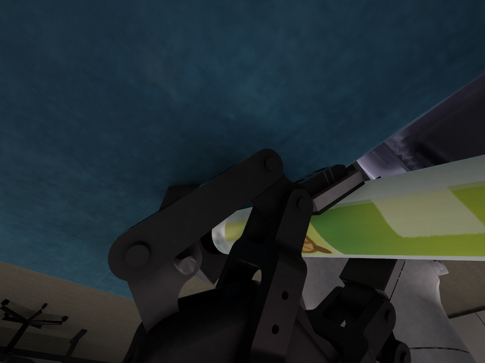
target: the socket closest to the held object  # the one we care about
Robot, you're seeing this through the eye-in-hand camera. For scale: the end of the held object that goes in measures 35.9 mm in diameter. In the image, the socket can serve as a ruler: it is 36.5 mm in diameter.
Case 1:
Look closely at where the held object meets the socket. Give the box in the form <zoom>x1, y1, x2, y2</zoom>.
<zoom>180, 130, 380, 330</zoom>
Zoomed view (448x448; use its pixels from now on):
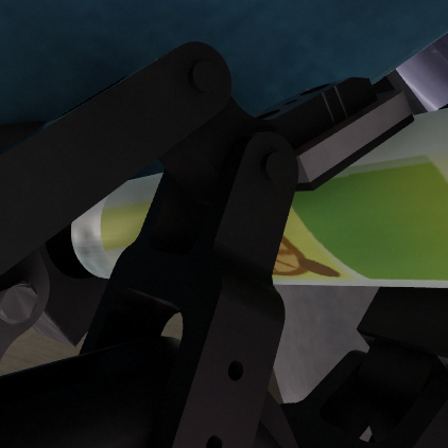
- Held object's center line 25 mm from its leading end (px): (146, 227)
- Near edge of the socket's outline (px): (44, 232)
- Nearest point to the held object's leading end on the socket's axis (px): (98, 232)
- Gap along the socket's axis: 11 mm
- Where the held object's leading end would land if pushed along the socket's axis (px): (91, 231)
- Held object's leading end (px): (105, 231)
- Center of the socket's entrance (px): (84, 232)
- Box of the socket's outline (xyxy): [45, 189, 120, 278]

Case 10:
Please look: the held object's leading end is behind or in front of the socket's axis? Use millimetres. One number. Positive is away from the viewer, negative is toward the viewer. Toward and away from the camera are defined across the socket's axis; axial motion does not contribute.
3

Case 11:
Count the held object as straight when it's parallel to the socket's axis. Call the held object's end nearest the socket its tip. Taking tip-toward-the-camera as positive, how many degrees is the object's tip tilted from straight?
3 degrees

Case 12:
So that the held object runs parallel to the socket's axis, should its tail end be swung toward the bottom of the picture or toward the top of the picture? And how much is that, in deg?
3 degrees down

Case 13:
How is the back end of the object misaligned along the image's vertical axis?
Tilted up
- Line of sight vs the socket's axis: 30 degrees
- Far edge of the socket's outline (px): (120, 232)
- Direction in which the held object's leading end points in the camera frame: [-0.64, 0.24, 0.73]
